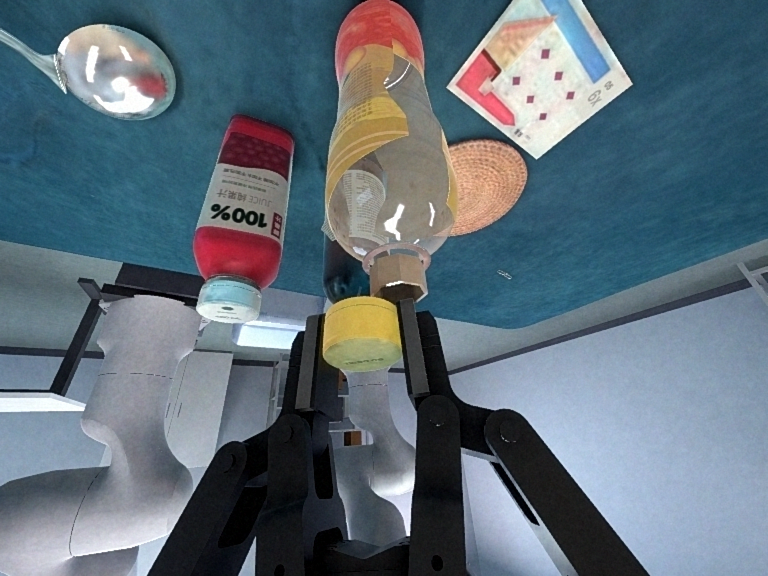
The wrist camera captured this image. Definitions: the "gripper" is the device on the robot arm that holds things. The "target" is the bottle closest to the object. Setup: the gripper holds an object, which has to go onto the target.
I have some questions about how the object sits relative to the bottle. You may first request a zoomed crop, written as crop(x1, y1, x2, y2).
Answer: crop(240, 170, 490, 420)
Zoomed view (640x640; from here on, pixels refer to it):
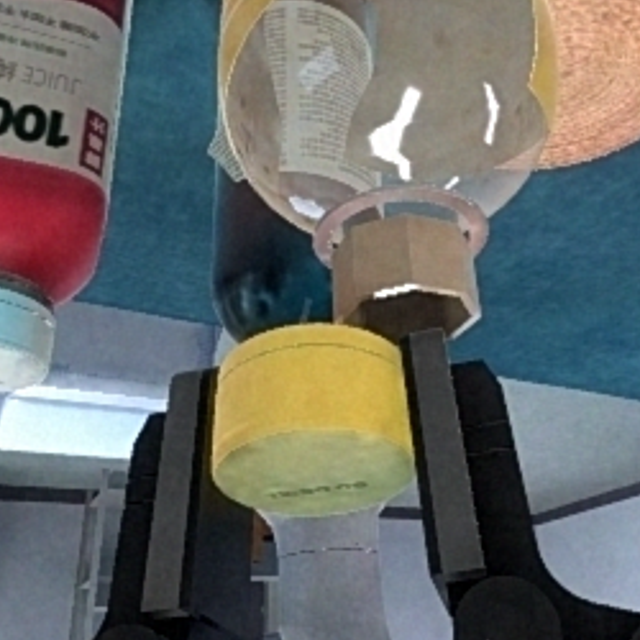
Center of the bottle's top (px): (407,320)
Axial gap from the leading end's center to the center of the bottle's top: 11 mm
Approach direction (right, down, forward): [-0.06, -0.89, 0.46]
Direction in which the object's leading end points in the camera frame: [-0.06, -0.79, 0.61]
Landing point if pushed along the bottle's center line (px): (313,317)

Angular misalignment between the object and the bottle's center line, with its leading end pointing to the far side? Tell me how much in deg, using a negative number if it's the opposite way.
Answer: 10

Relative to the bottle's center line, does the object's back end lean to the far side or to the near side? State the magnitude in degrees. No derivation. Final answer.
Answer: Near side, 10°
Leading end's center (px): (315,378)

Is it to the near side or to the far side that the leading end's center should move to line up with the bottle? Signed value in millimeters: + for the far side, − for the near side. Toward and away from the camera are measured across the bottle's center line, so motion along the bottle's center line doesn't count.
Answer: 3

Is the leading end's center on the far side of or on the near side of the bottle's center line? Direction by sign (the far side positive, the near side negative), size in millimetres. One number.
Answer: -3

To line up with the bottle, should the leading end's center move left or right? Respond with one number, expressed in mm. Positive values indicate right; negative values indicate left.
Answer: 16

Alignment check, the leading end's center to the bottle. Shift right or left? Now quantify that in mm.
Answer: Right, 16 mm
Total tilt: 10°
